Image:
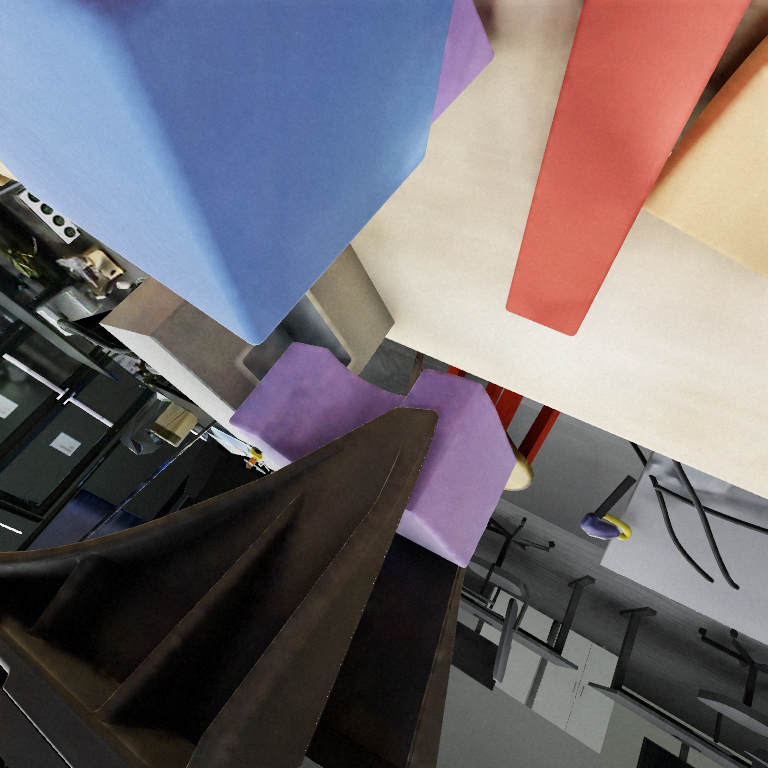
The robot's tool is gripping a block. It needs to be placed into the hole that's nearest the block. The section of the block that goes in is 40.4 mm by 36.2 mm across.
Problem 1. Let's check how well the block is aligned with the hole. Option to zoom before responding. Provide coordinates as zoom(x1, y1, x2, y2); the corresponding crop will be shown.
zoom(130, 230, 590, 690)
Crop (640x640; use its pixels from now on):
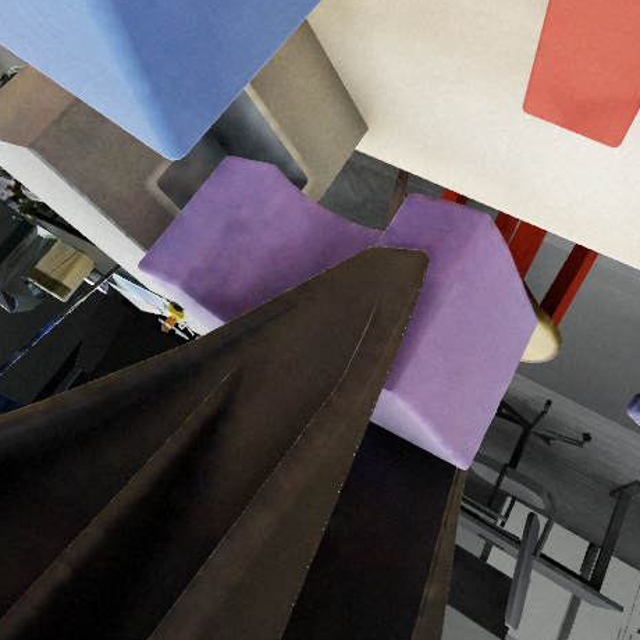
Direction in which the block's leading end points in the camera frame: [-0.76, -0.19, 0.63]
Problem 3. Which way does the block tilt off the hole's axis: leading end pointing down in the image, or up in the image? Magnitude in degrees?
1° up
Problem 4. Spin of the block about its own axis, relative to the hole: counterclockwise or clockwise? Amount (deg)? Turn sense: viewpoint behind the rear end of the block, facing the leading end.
0°
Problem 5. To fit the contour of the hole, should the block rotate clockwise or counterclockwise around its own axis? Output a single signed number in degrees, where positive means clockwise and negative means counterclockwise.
0
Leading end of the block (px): (227, 253)
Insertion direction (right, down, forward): [-0.75, -0.18, 0.63]
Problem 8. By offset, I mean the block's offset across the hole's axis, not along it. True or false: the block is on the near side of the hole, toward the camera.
True
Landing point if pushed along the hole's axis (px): (197, 243)
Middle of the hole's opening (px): (241, 181)
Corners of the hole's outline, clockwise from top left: (239, 83), (309, 180), (242, 273), (154, 183)
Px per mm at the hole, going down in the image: 3.4
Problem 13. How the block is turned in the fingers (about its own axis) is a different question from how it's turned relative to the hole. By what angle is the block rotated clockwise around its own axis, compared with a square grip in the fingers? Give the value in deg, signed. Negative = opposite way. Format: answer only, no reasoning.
0
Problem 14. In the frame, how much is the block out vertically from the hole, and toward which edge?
20.2 mm, toward the bottom edge
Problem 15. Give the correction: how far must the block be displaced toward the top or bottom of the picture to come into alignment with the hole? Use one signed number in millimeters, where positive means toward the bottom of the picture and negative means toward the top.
-20.2 mm
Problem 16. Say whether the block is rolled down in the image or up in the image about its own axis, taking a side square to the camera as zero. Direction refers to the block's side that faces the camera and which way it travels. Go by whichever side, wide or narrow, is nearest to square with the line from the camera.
Up
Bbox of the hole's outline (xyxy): [154, 83, 309, 273]
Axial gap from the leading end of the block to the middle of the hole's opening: 13.2 mm
